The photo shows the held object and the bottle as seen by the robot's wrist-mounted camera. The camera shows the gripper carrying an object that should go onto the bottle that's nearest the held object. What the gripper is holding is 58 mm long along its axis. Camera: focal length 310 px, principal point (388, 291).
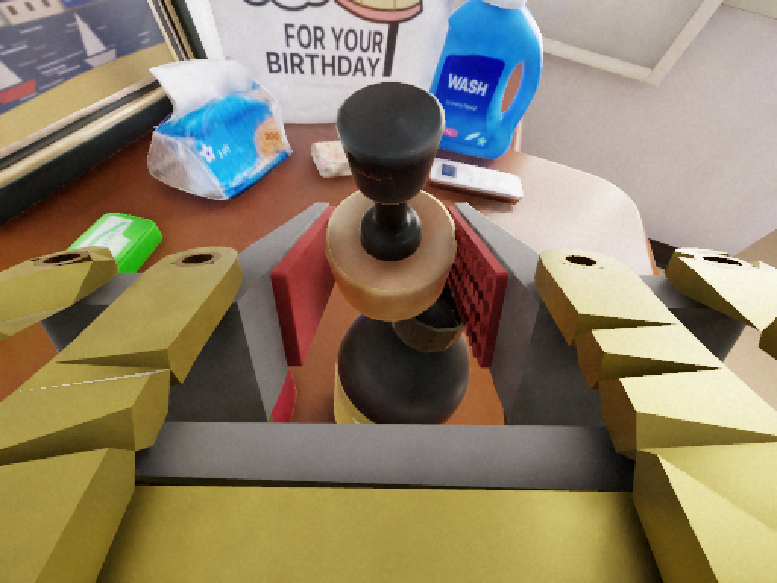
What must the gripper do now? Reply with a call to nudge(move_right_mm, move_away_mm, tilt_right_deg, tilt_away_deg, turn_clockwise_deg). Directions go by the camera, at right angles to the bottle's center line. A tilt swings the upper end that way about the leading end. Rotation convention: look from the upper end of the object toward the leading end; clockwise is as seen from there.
nudge(19.2, 8.6, 5, 14, 0)
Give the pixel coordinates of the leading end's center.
(390, 270)
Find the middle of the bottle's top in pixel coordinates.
(437, 296)
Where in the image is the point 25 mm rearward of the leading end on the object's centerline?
(390, 227)
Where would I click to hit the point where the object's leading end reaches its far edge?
(408, 227)
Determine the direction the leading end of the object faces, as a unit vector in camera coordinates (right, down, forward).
[0.01, 0.40, 0.92]
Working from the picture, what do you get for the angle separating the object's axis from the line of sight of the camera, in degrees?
28
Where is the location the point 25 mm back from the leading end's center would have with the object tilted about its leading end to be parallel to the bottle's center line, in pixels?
(405, 214)
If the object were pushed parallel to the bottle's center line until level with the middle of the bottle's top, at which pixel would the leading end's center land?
(384, 295)
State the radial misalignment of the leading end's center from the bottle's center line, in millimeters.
21.0
